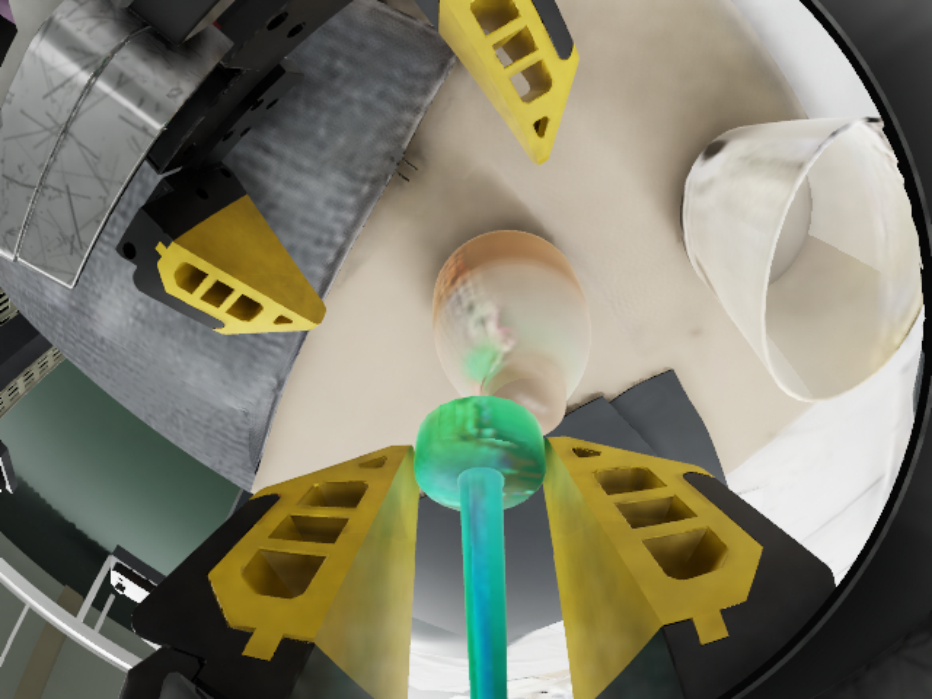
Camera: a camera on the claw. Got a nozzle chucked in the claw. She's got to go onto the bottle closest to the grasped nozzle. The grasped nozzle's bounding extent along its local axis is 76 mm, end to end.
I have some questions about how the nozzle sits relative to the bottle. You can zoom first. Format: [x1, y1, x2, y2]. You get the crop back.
[170, 189, 680, 699]
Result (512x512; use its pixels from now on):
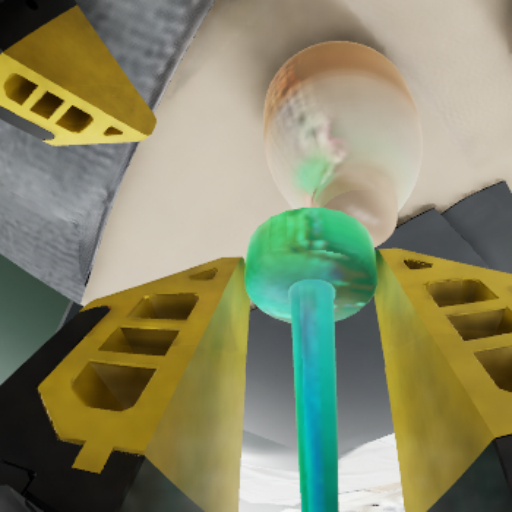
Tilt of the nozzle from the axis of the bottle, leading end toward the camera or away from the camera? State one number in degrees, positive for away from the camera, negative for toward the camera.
-4.0
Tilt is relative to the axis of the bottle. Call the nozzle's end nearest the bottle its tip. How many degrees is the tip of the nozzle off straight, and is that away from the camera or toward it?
4.0°, toward the camera
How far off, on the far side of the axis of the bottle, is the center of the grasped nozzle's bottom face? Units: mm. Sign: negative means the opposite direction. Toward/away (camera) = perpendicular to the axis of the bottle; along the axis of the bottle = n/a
-7.8
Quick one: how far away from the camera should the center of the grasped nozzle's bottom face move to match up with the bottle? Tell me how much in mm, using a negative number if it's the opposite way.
7.8
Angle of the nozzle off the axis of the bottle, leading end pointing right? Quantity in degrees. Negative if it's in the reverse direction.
0.2
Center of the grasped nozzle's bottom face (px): (310,252)
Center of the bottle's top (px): (357,222)
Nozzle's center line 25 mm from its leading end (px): (312,338)
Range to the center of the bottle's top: 12.5 cm
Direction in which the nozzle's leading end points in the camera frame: [0.01, -0.57, 0.82]
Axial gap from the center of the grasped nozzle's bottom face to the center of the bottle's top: 19.4 mm
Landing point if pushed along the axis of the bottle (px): (309,206)
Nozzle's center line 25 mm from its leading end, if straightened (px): (312,333)
